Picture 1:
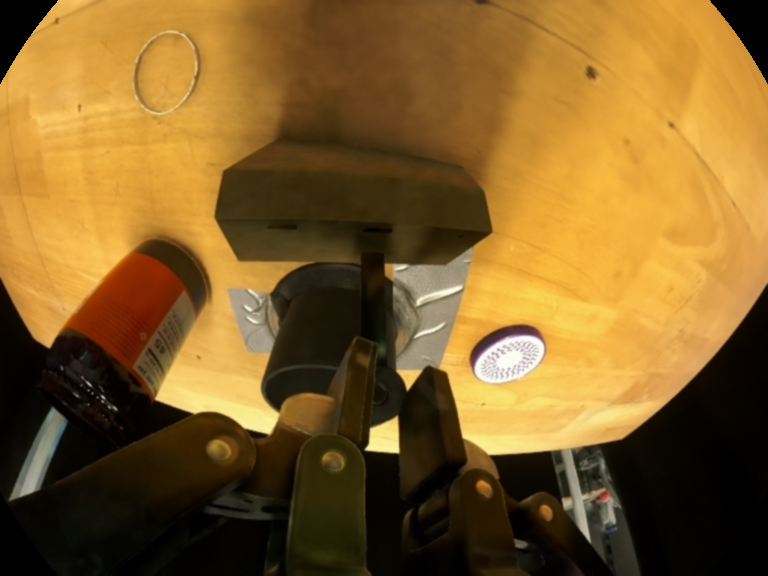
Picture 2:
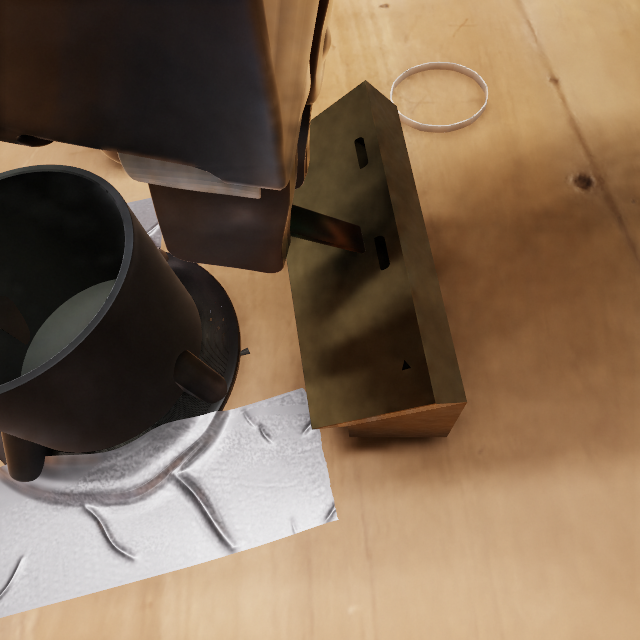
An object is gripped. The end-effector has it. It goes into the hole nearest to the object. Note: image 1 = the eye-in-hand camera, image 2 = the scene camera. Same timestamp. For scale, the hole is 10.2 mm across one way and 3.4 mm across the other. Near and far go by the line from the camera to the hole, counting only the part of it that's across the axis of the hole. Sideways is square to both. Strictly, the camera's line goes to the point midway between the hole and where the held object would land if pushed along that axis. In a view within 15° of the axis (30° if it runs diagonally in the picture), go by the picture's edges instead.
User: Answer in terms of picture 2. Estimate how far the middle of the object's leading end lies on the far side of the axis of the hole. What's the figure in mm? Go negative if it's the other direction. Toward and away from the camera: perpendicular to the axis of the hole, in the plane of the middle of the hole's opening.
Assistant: 2
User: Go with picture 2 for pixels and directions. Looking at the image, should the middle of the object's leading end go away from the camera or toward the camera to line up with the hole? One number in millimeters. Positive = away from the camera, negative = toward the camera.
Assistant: -2
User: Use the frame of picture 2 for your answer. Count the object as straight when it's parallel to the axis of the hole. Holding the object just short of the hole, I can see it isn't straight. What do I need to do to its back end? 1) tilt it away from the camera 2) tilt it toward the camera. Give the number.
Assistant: 2
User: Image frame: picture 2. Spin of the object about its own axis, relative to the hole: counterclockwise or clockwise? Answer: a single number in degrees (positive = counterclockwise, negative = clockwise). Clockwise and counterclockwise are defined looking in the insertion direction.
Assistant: 1.4
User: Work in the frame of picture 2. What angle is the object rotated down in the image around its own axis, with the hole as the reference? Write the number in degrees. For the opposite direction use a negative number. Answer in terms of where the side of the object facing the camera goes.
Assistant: -1.4
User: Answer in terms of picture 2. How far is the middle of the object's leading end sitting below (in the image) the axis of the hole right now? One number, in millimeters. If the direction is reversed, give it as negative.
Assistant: -1
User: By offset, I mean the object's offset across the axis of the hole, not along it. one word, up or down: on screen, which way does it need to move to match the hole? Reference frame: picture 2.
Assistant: down
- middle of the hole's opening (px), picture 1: [378, 230]
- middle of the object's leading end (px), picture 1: [372, 252]
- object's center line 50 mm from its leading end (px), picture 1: [377, 401]
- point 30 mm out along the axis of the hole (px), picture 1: [383, 316]
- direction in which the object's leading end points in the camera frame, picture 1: [-0.03, -0.99, 0.13]
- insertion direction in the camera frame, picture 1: [-0.06, -0.97, 0.23]
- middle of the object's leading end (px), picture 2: [362, 239]
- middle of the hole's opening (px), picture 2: [382, 252]
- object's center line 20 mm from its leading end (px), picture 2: [307, 224]
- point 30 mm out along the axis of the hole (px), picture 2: [311, 224]
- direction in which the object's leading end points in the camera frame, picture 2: [0.72, 0.07, 0.69]
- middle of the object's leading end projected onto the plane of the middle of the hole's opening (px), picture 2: [378, 246]
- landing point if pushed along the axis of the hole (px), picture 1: [371, 231]
